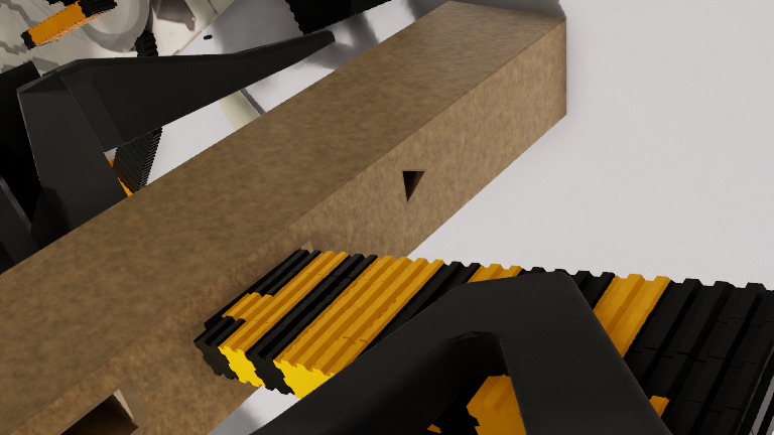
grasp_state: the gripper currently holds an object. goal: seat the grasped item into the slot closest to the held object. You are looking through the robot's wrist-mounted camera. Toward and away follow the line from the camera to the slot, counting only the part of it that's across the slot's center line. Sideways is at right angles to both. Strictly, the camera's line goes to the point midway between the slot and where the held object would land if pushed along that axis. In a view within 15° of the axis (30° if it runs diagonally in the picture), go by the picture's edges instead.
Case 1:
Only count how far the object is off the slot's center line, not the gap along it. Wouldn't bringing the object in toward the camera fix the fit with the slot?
No

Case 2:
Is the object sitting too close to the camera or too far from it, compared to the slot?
Too close

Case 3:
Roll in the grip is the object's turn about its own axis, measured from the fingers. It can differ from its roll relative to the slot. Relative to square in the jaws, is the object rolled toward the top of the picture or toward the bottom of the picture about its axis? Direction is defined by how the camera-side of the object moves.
Down

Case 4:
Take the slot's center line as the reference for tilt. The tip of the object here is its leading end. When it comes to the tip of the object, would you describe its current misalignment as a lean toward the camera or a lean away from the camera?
Away

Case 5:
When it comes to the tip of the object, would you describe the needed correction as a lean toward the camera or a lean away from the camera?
Toward

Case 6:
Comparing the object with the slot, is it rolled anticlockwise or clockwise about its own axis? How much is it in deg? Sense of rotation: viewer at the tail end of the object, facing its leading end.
Anticlockwise, 2 degrees

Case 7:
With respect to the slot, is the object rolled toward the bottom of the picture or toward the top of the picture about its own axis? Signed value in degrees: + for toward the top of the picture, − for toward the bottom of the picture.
-2

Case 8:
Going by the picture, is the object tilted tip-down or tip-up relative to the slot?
tip-down

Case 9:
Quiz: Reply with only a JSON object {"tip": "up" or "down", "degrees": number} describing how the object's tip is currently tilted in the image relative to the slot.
{"tip": "down", "degrees": 11}

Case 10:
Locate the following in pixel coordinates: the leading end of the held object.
x=255, y=309

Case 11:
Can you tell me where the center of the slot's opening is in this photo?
x=265, y=298

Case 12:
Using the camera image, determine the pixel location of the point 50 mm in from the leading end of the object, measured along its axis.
x=520, y=355

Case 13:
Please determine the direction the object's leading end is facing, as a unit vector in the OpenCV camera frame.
[-0.72, -0.02, 0.69]

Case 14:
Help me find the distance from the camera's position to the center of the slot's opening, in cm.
13.6 cm

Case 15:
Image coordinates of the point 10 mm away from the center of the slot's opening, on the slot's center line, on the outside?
x=306, y=319

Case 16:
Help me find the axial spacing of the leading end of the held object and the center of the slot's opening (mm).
6.6 mm

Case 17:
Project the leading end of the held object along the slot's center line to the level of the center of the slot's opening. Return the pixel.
x=228, y=295
